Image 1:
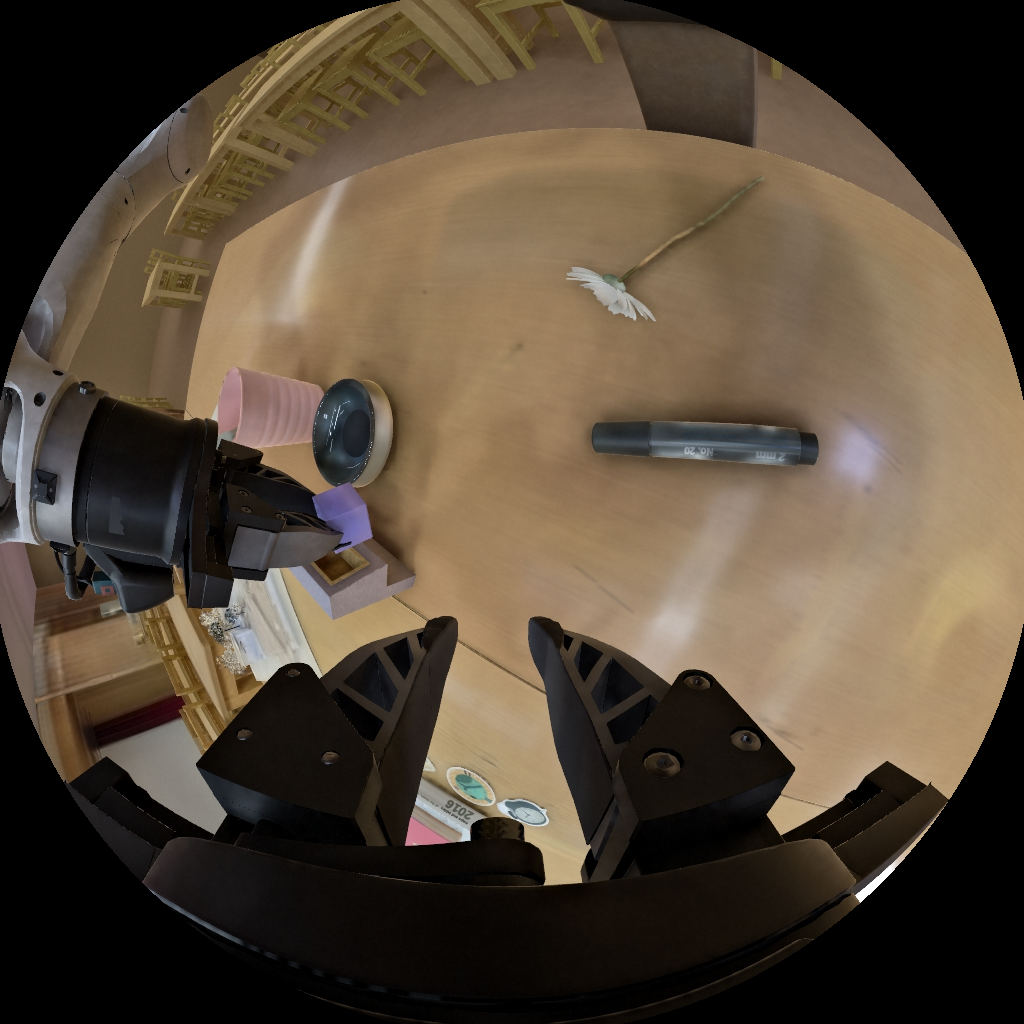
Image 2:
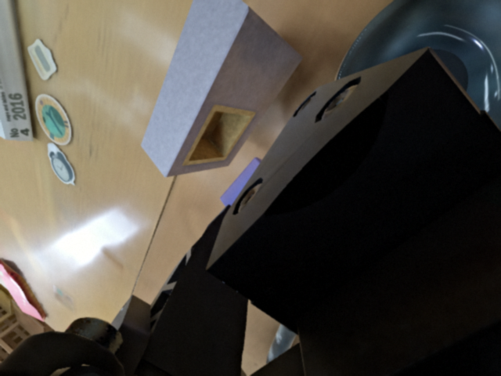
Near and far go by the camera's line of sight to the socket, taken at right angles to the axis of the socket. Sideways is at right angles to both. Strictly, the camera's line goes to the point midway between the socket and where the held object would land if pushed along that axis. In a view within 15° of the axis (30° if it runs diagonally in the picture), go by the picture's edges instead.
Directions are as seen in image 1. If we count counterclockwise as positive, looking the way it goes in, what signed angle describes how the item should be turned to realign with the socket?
12.9°
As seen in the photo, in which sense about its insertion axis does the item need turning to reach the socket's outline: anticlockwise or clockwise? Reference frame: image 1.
anticlockwise
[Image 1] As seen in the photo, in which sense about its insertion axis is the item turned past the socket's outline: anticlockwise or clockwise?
clockwise
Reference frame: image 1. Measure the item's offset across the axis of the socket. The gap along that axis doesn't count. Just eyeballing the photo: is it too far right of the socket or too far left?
It's too far right.
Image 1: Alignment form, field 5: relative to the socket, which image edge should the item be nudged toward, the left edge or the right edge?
Left edge
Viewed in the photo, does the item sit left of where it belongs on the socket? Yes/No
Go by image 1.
No
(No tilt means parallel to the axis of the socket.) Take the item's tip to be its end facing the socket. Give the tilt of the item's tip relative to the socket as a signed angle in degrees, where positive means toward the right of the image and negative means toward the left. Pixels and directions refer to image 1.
+10.5°
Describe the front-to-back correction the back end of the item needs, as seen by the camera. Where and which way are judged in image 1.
Leaning away from the camera
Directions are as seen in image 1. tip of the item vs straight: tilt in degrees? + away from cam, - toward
+2.5°
